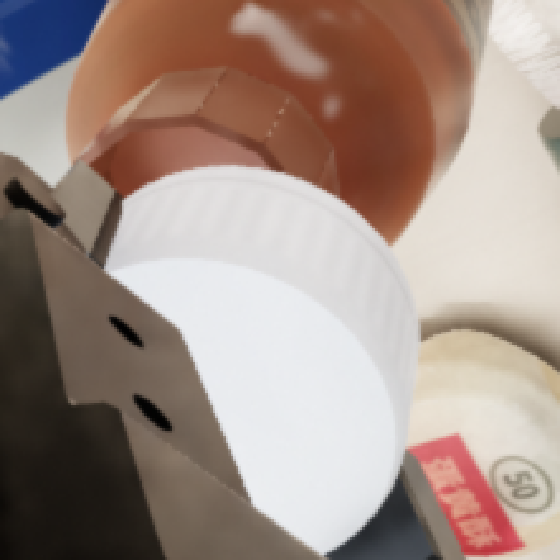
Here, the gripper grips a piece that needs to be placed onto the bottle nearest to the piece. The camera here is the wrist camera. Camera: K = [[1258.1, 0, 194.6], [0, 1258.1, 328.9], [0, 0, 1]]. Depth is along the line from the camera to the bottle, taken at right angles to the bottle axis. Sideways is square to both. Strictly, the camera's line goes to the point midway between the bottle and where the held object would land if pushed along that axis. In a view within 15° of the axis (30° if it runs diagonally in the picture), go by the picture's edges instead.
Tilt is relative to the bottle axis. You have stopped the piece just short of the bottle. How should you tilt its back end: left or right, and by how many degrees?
Left, 2°

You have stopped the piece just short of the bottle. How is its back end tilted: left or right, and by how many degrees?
Right, 2°

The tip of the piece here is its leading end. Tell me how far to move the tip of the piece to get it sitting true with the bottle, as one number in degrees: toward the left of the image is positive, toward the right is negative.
-2°

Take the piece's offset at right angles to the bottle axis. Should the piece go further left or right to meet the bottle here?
left
